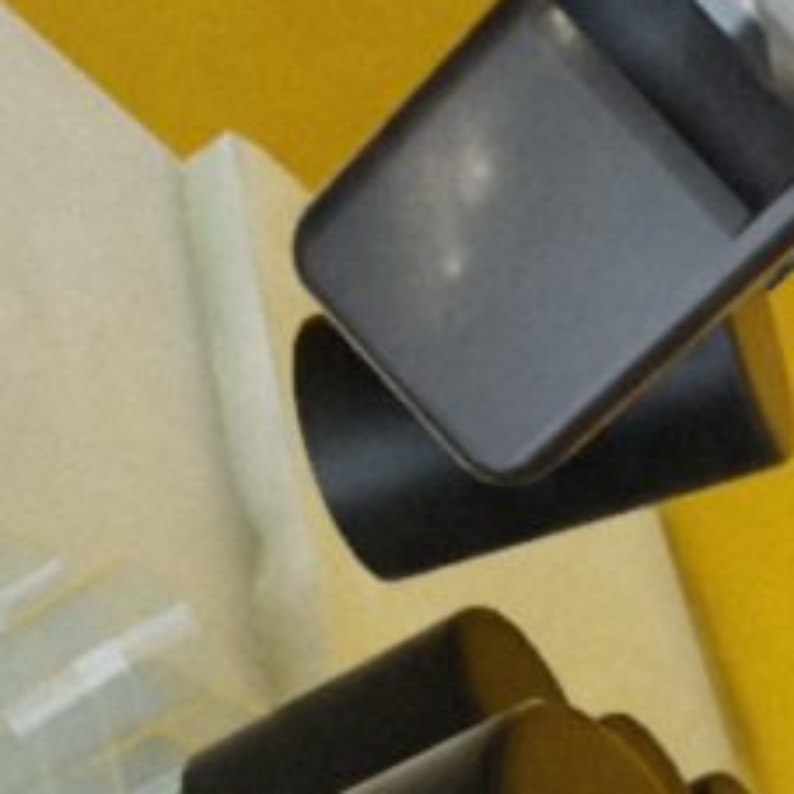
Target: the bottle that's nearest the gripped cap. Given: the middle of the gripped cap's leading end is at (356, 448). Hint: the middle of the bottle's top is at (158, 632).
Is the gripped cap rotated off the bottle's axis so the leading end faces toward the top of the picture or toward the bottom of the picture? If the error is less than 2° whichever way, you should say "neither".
up
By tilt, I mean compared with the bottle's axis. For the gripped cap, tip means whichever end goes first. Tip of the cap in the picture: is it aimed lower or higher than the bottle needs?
higher
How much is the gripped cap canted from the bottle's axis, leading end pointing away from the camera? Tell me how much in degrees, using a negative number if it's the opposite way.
-1
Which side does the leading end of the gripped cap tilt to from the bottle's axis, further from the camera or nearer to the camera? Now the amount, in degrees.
nearer, 1°
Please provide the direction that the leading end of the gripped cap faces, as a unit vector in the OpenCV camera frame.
[-0.85, 0.24, 0.47]
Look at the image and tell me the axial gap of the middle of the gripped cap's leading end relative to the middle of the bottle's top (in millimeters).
20.3 mm
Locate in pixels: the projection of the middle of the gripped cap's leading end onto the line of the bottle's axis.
(381, 502)
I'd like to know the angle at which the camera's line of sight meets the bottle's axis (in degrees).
61°
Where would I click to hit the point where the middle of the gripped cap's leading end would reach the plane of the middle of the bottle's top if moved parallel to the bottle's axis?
(136, 582)
